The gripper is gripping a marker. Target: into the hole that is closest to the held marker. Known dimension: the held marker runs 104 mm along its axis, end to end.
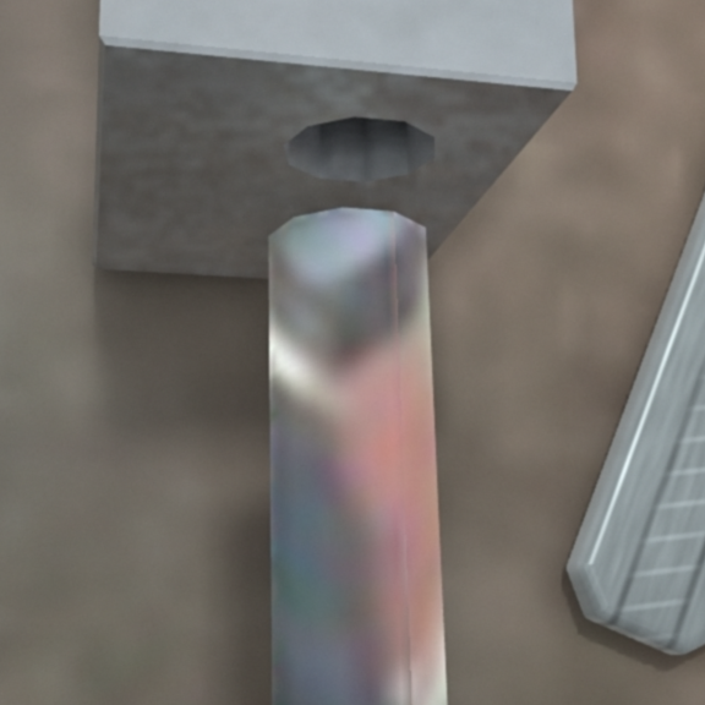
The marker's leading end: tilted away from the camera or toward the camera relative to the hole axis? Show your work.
Leading end at [348, 241]
30 mm back along its center line: [357, 577]
If it were straight, that would be at [353, 579]
The difference has a component of 1.7 px toward the camera
At about 0.87 px/mm, that's 1.7 / 0.87 = 2.0 mm
Its rear end leans asin(2.0 / 30) = 4° that way, so its leading end points away from the camera
Answer: away

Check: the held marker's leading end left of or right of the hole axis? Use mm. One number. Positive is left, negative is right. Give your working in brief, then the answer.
Leading end at [348, 241], hole at [359, 151]
Gap along the axis ≈ 12.2 mm
Pushed straight in, it lands at [346, 114]
Its miss has a component of 12.8 px left
Scale that way ≈ 10.58 px/mm
Offset = 12.8 / 10.58 = 1.2 mm
Answer: 1.2

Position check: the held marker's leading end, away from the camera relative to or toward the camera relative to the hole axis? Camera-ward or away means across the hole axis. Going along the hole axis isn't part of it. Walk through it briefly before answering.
Leading end at [348, 241], hole at [359, 151]
Gap along the axis ≈ 12.2 mm
Pushed straight in, it lands at [346, 114]
Its miss has a component of 37.1 px toward the camera
Scale that way ≈ 4.69 px/mm
Offset = 37.1 / 4.69 = 7.9 mm
Answer: toward

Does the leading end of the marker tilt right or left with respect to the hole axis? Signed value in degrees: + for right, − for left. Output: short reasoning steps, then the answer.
Leading end at [348, 241]
30 mm back along its center line: [357, 577]
If it were straight, that would be at [353, 579]
The difference has a component of 4.2 px right
At about 12.0 px/mm, that's 4.2 / 12.0 = 0.4 mm
Its rear end leans asin(0.4 / 30) = 1° that way, so its leading end points left
Answer: -1

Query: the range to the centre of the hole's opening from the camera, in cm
11.8 cm

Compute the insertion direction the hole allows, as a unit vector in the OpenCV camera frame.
[-0.01, -0.98, 0.20]

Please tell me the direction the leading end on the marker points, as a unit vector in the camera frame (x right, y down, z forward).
[-0.02, -0.96, 0.26]

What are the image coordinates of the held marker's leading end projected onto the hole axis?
[361, 270]
